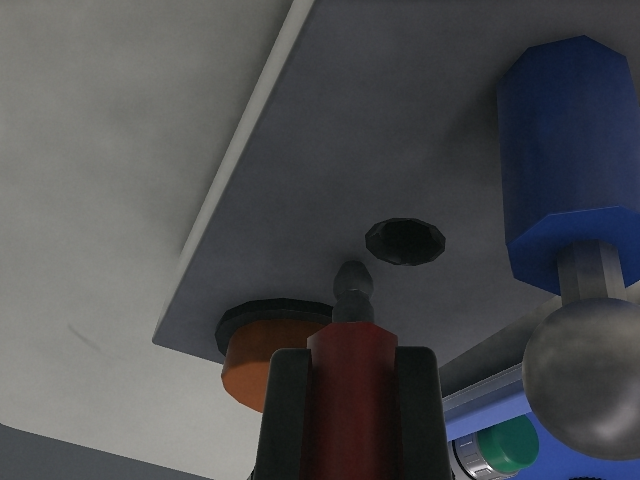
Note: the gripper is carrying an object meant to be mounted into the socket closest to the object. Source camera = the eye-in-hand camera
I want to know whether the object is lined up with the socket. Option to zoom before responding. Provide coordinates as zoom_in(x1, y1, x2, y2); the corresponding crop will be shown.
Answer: zoom_in(260, 130, 540, 410)
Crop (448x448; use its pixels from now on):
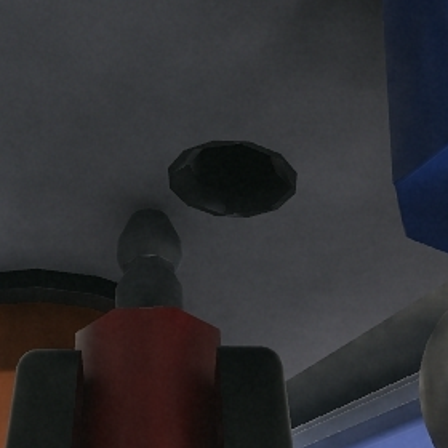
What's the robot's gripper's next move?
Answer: Swing the object's back end 5.8° to the left and 4.1° away from the viewer, pivoting on its leading end. Move the object 10 mm to the right and 8 mm toward the viewer. Then guide it straight in.
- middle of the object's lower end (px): [149, 219]
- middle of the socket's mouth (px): [231, 180]
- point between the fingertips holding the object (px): [148, 406]
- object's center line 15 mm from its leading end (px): [149, 321]
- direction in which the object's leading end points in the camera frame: [0.04, -0.76, 0.65]
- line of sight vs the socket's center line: 53.3°
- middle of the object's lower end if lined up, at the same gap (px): [231, 188]
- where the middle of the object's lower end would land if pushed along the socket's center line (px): [150, 212]
